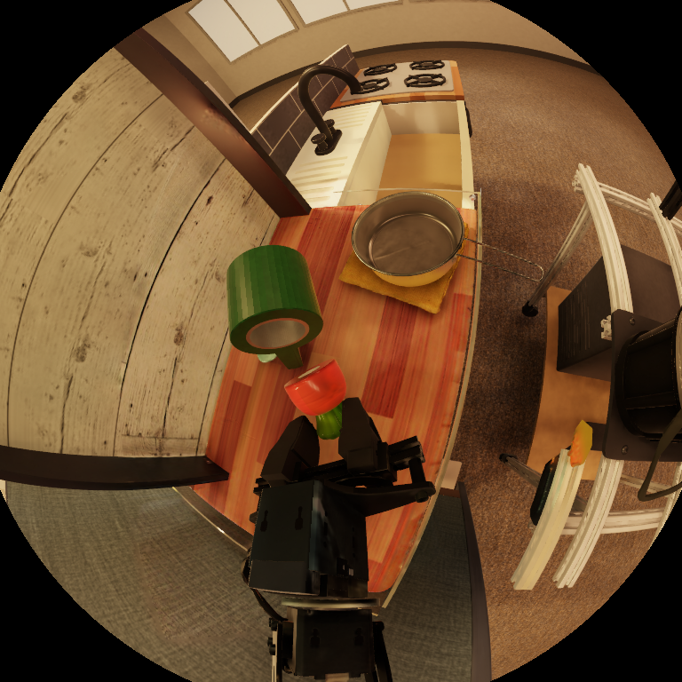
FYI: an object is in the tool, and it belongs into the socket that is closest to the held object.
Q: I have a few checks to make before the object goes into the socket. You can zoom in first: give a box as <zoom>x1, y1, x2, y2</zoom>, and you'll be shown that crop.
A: <zoom>180, 270, 390, 480</zoom>
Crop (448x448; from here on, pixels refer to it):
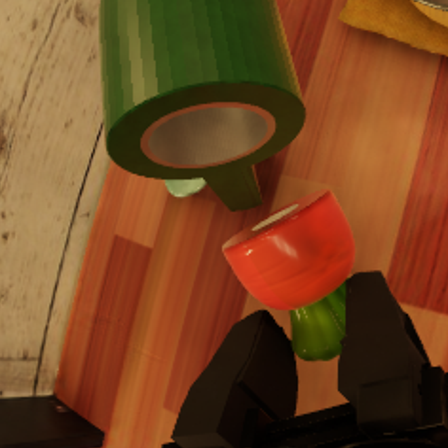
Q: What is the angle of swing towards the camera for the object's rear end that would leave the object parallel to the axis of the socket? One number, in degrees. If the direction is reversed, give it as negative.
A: 22
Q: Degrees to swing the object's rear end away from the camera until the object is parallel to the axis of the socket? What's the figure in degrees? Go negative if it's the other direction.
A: -22
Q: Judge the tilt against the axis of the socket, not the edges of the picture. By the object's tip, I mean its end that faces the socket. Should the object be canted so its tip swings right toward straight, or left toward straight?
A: Right
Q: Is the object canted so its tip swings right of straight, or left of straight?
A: Left
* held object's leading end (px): [273, 217]
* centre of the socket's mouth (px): [207, 138]
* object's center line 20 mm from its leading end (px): [306, 275]
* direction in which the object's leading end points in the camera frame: [-0.47, -0.88, -0.05]
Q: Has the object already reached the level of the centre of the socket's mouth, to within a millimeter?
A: no
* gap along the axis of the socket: 29.6 mm
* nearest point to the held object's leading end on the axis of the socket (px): [225, 228]
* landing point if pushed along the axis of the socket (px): [253, 129]
